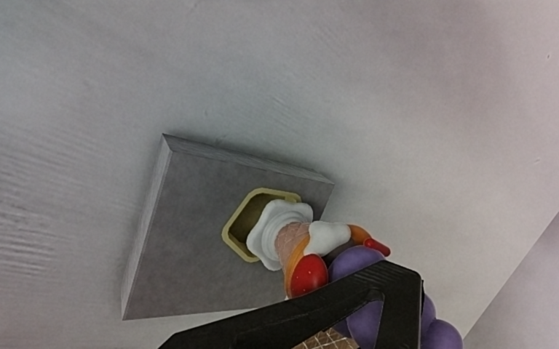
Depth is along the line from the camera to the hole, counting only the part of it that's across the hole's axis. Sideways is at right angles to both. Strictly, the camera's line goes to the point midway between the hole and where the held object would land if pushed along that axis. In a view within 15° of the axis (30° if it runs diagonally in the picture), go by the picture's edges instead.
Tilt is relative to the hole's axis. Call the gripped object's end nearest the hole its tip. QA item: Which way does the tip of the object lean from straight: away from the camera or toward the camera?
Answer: The tip leans 6° away from the camera.
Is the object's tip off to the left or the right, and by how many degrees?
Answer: The left, 8°
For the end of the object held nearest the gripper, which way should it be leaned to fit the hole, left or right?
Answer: left
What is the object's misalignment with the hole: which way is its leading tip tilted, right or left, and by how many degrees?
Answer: Left, 8 degrees
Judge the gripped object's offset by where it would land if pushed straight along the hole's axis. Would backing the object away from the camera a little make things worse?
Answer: Yes
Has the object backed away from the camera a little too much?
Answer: Yes
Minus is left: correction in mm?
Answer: -4.3 mm
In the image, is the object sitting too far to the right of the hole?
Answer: Yes
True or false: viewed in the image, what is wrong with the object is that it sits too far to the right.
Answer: True
